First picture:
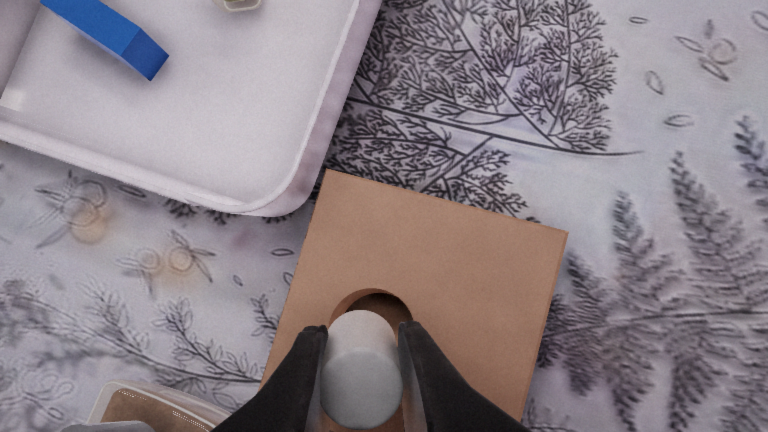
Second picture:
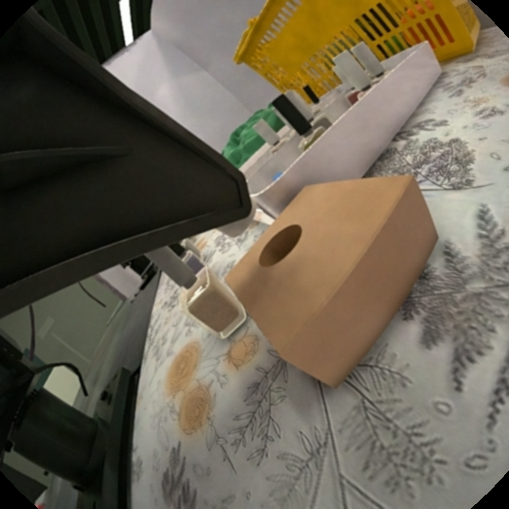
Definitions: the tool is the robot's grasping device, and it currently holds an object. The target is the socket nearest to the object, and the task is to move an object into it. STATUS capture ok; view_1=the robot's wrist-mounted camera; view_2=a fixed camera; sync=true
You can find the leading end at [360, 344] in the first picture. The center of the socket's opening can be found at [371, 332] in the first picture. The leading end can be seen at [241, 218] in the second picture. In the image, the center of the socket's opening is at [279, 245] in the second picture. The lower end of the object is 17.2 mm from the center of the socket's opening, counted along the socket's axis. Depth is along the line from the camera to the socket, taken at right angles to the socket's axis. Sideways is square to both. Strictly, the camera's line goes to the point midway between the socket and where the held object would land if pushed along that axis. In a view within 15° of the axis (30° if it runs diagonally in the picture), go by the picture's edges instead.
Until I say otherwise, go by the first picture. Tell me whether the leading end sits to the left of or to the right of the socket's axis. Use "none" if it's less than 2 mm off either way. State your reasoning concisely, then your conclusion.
Leading end at [360, 344], socket at [371, 332]
Gap along the axis ≈ 17.2 mm
Pushed straight in, it lands at [371, 345]
Its miss has a component of 0.3 px to the right
Scale that way ≈ 4.29 px/mm
Offset = 0.3 / 4.29 = 0.1 mm
So: none
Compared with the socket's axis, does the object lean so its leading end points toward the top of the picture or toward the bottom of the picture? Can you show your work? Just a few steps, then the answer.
Leading end at [360, 344]
20 mm back along its center line: [360, 374]
If it were straight, that would be at [343, 343]
The difference has a component of 30.7 px toward the bottom of the picture
At about 5.59 px/mm, that's 30.7 / 5.59 = 5.5 mm
Its tail end leans asin(5.5 / 20) = 16° that way, so its leading end points toward the top of the picture
So: Up
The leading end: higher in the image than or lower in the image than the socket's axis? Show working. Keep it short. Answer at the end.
Leading end at [360, 344], socket at [371, 332]
Gap along the axis ≈ 17.2 mm
Pushed straight in, it lands at [371, 345]
Its miss has a component of 12.9 px toward the bottom of the picture
Scale that way ≈ 4.38 px/mm
Offset = 12.9 / 4.38 = 2.9 mm
So: Lower
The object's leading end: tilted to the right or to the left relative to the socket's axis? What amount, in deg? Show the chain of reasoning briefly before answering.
Leading end at [360, 344]
20 mm back along its center line: [360, 374]
If it were straight, that would be at [343, 343]
The difference has a component of 15.9 px to the right
At about 5.42 px/mm, that's 15.9 / 5.42 = 2.9 mm
Its tail end leans asin(2.9 / 20) = 8° that way, so its leading end points to the left
So: 8° left
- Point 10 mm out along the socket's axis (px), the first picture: [365, 331]
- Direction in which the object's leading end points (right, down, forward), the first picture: [-0.03, -0.10, 0.99]
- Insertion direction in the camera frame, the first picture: [0.12, 0.17, 0.98]
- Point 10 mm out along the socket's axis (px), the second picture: [260, 226]
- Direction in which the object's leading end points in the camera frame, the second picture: [0.73, 0.39, 0.56]
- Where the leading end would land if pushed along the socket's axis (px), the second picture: [275, 251]
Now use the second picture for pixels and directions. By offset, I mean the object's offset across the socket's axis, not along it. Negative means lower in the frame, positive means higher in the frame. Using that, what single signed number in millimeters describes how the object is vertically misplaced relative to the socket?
-2.6 mm
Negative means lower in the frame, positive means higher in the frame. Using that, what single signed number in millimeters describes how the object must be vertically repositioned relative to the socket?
+2.6 mm
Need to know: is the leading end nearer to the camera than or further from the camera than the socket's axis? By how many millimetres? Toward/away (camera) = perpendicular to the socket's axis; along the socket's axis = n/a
1.4 mm nearer
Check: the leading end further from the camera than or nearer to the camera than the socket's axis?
Nearer
